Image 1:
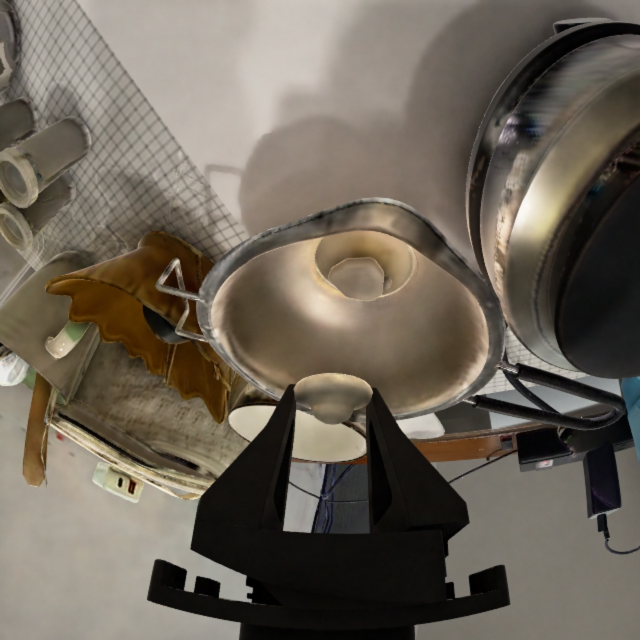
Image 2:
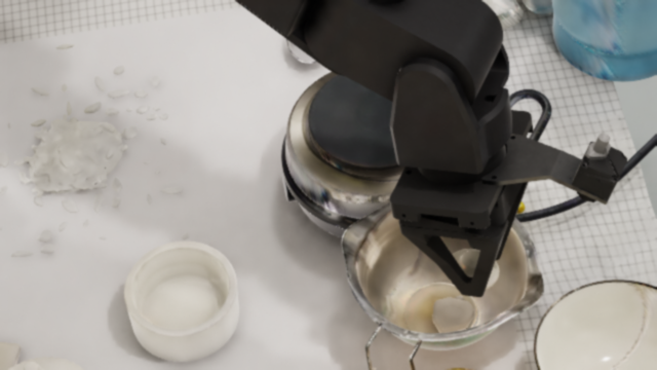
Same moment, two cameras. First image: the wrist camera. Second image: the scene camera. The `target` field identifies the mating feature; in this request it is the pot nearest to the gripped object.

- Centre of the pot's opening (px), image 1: x=349, y=355
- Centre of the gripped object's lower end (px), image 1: x=333, y=387
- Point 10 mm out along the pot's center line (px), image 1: x=345, y=376
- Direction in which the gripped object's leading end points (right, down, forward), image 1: [0.04, -0.82, 0.57]
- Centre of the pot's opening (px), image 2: x=441, y=263
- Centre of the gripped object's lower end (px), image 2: x=471, y=273
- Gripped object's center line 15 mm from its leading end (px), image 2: x=474, y=258
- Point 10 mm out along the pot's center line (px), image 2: x=441, y=254
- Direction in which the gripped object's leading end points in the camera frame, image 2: [-0.09, 0.71, 0.70]
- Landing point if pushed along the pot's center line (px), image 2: x=471, y=277
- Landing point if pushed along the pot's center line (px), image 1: x=334, y=380
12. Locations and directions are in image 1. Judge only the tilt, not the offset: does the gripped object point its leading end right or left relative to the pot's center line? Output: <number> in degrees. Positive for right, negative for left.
-9
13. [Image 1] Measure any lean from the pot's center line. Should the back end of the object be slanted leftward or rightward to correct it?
It should be slanted leftward.
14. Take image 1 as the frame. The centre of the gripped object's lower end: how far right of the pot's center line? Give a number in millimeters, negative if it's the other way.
-4
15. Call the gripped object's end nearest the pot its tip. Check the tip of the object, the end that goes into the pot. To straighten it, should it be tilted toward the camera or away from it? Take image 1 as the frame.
Away from it
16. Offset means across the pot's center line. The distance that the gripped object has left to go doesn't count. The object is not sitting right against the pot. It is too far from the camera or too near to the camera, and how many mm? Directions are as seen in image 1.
Too far from the camera, by 22 mm.
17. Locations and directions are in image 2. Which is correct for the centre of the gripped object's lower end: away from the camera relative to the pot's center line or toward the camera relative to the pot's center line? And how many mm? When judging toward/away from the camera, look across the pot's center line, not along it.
Toward, 12 mm
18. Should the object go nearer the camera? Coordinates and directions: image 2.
No
